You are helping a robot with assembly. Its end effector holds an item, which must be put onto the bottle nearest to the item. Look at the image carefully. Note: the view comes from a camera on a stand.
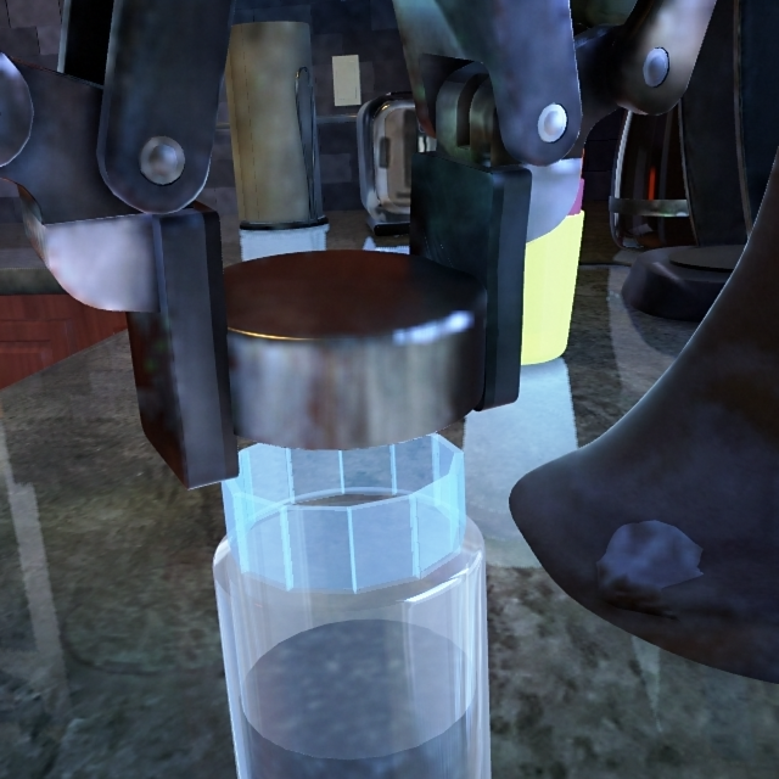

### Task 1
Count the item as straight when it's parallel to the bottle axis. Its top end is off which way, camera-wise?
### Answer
Toward the camera.

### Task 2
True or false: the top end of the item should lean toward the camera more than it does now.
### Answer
False

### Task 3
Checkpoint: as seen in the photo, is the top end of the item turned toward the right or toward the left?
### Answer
right

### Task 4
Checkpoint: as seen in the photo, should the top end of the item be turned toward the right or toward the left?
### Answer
left

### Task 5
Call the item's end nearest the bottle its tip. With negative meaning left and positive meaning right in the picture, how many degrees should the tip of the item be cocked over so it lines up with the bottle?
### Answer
2°
